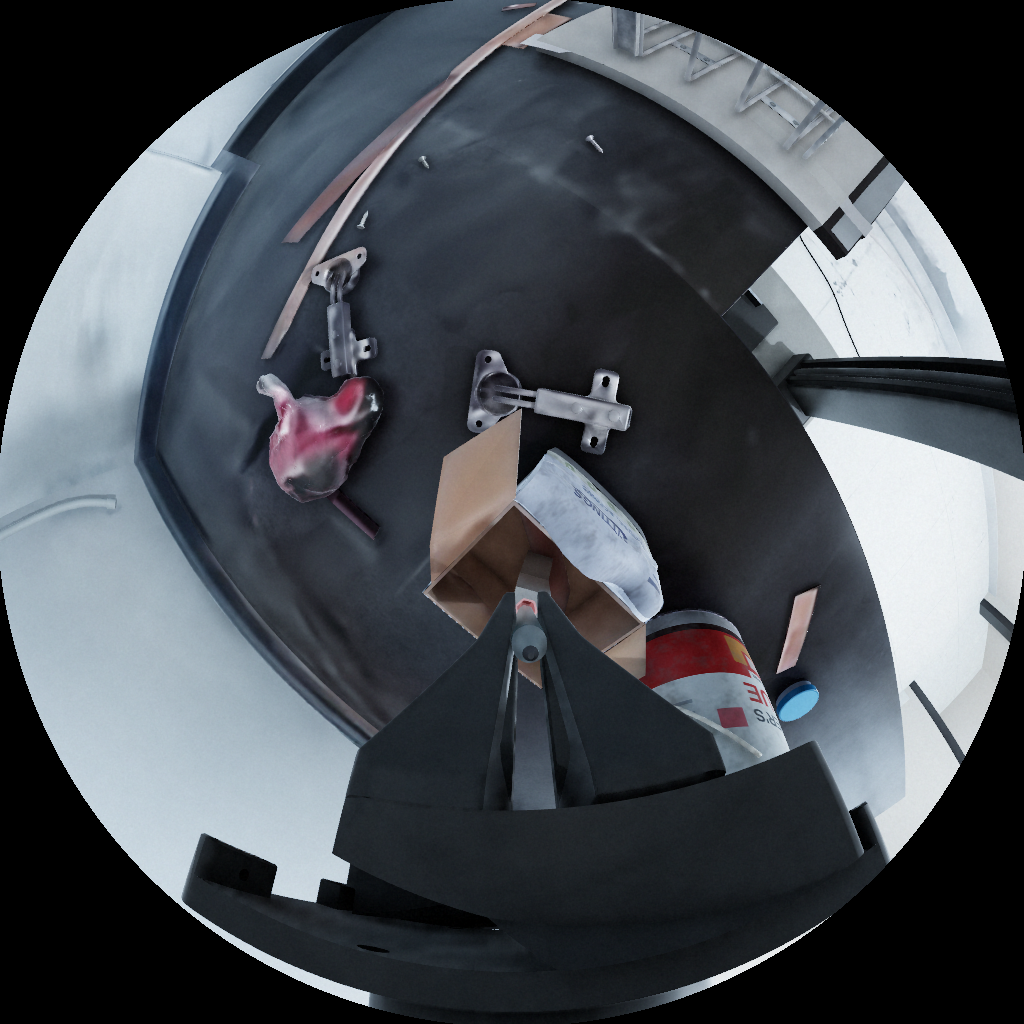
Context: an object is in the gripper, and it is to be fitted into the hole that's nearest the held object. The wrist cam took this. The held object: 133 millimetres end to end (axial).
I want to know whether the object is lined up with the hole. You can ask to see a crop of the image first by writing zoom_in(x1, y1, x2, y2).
zoom_in(480, 550, 580, 650)
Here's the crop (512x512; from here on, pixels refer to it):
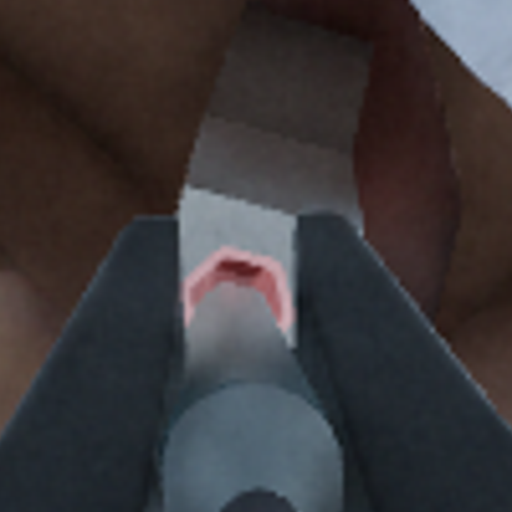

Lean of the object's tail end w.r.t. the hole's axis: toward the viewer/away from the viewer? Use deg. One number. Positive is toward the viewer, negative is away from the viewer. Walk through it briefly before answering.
If it were straight, the object would be seen about 16° from end-on
It's seen about 4° from end-on
Its tail end leans 16 - 4 = 12° toward the viewer, so its leading end points away from the viewer
So: 12

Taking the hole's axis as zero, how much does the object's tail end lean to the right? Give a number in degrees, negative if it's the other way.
1

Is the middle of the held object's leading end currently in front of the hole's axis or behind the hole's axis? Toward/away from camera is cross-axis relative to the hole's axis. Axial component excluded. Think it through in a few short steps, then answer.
Leading end at (232, 320), hole at (236, 303)
Gap along the axis ≈ 15.2 mm
Pushed straight in, it lands at (236, 284)
Its miss has a component of 19.5 px toward the viewer
Scale that way ≈ 8.16 px/mm
Offset = 19.5 / 8.16 = 2.4 mm
So: In front

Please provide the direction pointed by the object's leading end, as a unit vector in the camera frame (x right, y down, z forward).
[0.03, 0.22, 0.98]
